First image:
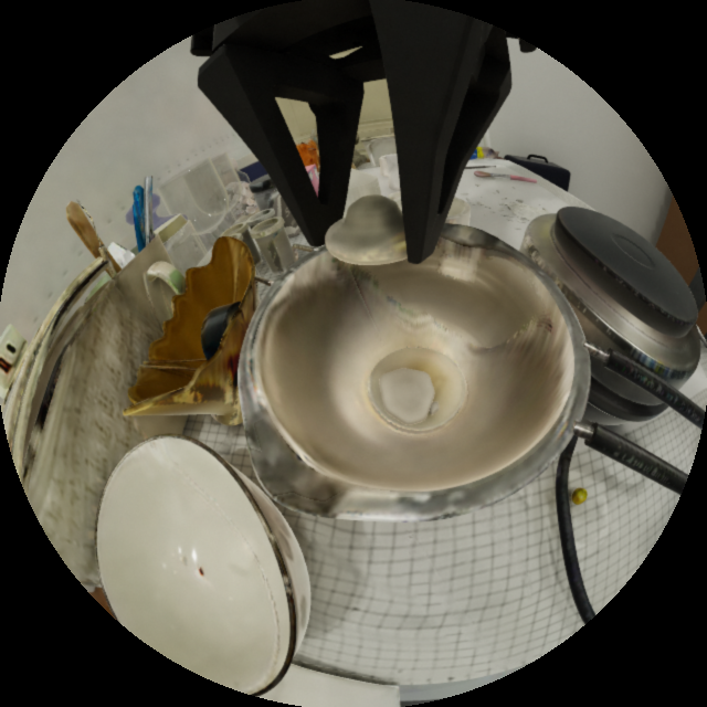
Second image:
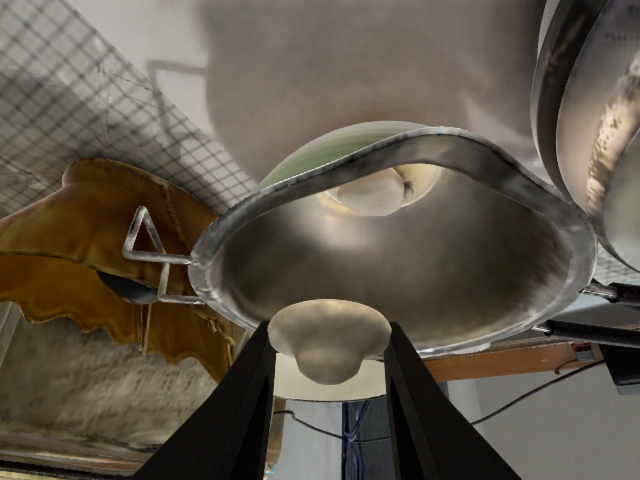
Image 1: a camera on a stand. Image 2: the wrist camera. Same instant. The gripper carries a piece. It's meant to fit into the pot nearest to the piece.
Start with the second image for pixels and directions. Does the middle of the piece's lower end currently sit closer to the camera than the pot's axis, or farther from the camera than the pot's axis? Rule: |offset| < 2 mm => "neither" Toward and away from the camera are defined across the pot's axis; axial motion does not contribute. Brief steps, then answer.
The second image: leading end at [329, 323], pot at [383, 296]
The first image: leading end at [377, 241], pot at [413, 307]
Let g be the gap along the axis, d the offset away from the second image's camera, and s the offset to the right in the second image
s ≈ -17.3 mm
In the second image it looks 7.6 mm out along the axis: 0.89 g + 0.45 d + 0.03 s = 7.6
In the first image it looks 24.0 mm out along the axis: 0.72 g - 0.64 d - 0.24 s = 24.0
Solving: g = 15.8 mm, d = -13.2 mm
Answer: Closer

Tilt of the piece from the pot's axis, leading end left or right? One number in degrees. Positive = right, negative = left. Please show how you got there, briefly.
Leading end at [329, 323]
10 mm back along its center line: [329, 356]
If it were straight, that would be at [328, 357]
The difference has a component of 0.9 px right
At about 3.54 px/mm, that's 0.9 / 3.54 = 0.3 mm
Its back end leans asin(0.3 / 10) = 2° that way, so its leading end points left
Answer: -2

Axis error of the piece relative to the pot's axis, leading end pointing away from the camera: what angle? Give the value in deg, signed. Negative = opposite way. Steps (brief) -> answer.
If it were straight, the piece would be seen about 68° from end-on
It's seen about 66° from end-on
Its back end leans 68 - 66 = 2° closer to the camera, so its leading end points farther from the camera
Answer: 2
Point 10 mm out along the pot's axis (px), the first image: [412, 283]
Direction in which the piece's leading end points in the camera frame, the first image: [0.17, 0.60, 0.79]
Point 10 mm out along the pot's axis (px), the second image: [384, 323]
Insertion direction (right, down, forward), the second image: [0.05, -0.82, 0.57]
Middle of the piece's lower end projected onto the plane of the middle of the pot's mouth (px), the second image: [330, 277]
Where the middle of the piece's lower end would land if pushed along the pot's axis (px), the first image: [383, 276]

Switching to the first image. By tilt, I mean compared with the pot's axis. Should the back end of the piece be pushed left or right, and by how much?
Left, 2°
